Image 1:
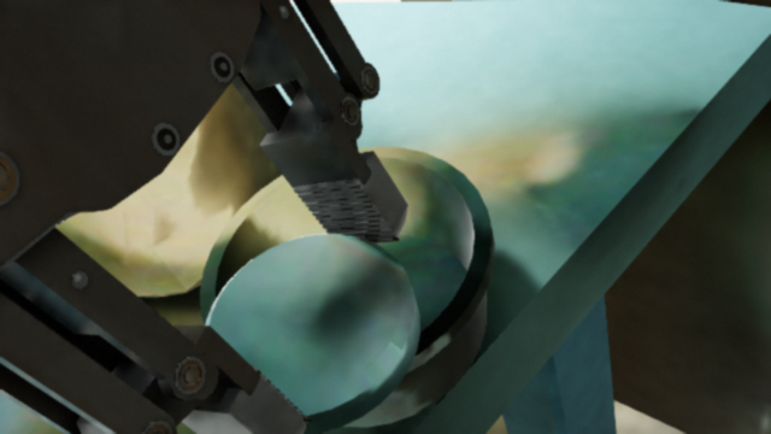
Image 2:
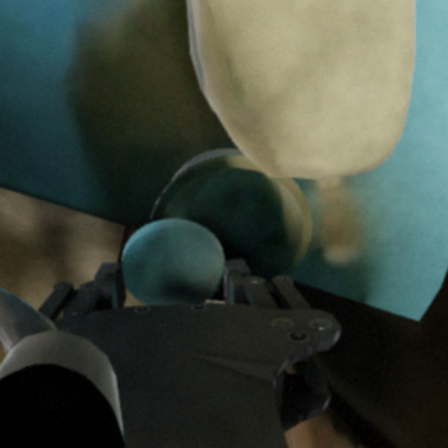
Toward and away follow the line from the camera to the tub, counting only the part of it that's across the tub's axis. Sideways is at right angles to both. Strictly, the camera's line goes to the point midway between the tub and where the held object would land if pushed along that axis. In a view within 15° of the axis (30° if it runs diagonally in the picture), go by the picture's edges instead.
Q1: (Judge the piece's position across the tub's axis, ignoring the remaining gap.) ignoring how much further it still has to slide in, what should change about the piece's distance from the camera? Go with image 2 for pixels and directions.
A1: make it closer

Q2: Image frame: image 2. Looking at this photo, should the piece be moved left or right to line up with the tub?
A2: It should be moved right.

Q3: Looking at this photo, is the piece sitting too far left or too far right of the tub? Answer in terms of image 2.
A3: It's sitting too far left.

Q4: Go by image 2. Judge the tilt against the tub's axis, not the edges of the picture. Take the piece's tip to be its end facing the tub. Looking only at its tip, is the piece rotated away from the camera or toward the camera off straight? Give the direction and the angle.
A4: Toward the camera, 3°

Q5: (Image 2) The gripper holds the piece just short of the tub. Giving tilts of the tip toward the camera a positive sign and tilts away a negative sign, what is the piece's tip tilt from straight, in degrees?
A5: +3°

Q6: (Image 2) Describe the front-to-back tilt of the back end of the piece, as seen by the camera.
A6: Leaning away from the camera
